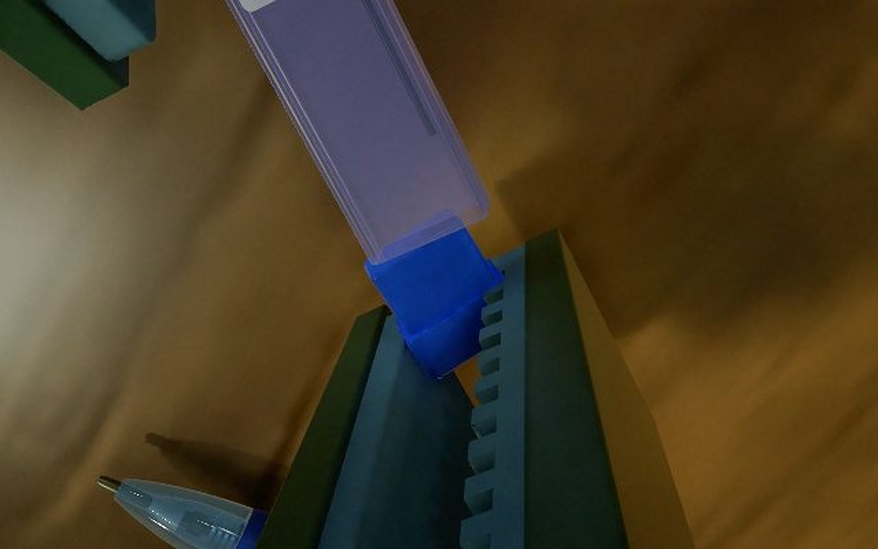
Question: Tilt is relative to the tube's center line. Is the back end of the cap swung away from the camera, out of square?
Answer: Yes
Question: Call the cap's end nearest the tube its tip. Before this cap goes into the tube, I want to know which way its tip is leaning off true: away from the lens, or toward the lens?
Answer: Toward the lens
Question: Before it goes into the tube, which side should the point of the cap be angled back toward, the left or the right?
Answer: It should be angled back toward the right.
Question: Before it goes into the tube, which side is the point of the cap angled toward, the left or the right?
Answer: It's angled toward the left.
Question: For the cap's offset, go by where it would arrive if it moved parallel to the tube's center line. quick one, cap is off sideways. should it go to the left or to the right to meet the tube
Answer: to the right
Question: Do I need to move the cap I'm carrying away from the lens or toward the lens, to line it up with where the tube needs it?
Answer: I need to move it toward the lens.
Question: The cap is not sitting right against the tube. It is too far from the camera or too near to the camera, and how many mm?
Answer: Too far from the camera, by 3.8 mm.
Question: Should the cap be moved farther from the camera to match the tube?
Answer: No
